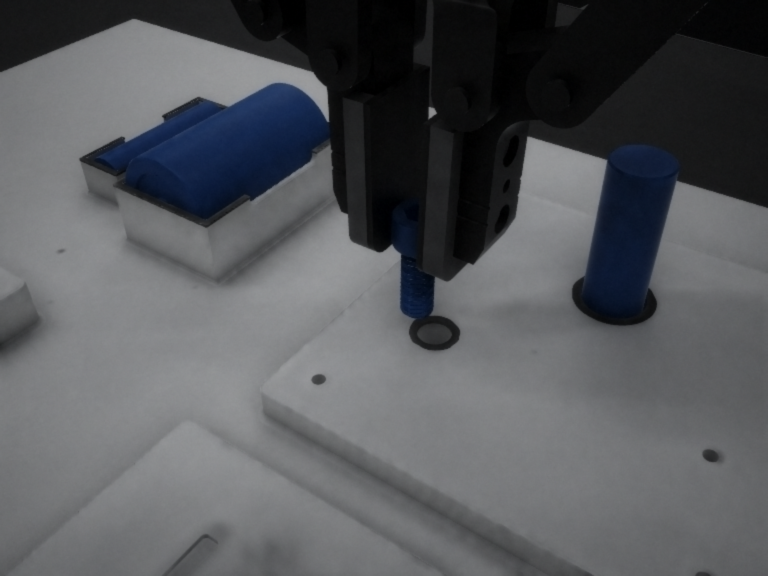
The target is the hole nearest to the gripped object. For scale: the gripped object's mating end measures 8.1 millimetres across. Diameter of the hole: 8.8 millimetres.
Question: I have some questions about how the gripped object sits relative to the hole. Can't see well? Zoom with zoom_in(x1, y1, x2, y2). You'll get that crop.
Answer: zoom_in(360, 260, 470, 370)
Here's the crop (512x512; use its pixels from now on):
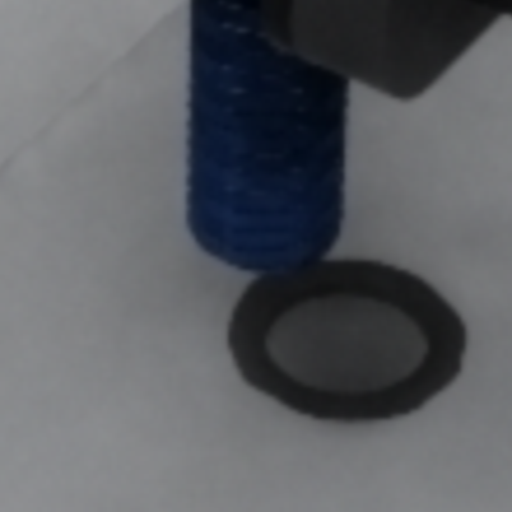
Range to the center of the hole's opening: 19.8 cm
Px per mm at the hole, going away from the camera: 12.6
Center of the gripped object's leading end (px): (264, 226)
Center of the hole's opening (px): (346, 336)
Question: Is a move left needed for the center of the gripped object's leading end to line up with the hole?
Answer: No
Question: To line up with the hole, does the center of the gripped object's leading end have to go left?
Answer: No
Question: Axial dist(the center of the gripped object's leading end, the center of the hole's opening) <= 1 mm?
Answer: No
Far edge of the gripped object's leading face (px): (266, 175)
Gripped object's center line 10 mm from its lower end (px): (268, 79)
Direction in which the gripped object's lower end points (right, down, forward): [0.01, 0.76, 0.65]
